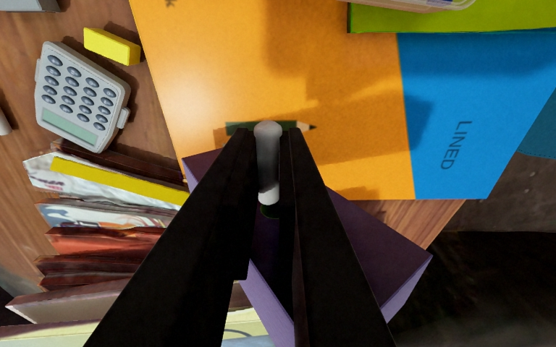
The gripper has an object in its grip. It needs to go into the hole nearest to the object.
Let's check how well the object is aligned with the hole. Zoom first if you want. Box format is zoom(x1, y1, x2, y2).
zoom(180, 110, 320, 250)
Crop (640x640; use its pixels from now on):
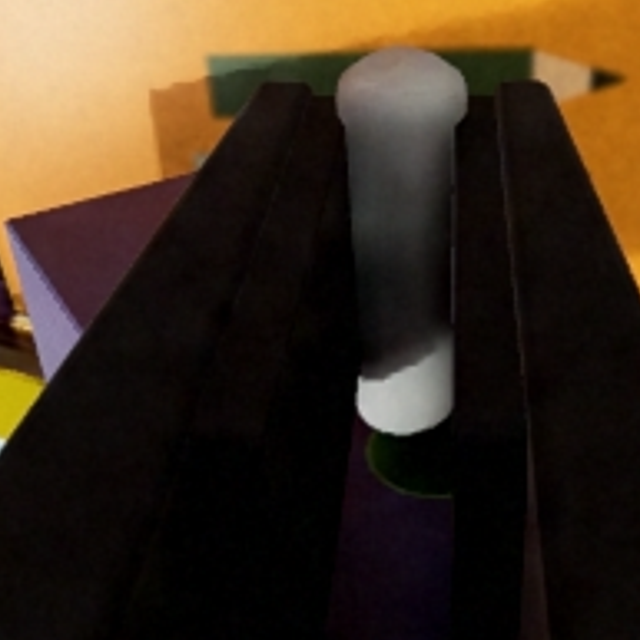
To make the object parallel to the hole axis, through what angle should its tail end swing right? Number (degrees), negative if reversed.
-1
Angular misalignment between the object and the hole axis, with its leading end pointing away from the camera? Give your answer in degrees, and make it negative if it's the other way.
+1
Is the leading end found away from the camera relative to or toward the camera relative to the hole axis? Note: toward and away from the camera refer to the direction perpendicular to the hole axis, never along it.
away
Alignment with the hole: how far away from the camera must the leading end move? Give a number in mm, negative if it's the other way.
-1.5
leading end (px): [405, 413]
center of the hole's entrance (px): [436, 448]
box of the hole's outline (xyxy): [371, 408, 501, 494]
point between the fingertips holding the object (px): [406, 224]
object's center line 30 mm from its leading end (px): [403, 87]
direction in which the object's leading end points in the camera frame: [-0.02, 0.84, 0.55]
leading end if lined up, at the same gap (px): [436, 423]
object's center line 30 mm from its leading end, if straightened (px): [397, 83]
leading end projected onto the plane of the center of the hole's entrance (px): [405, 438]
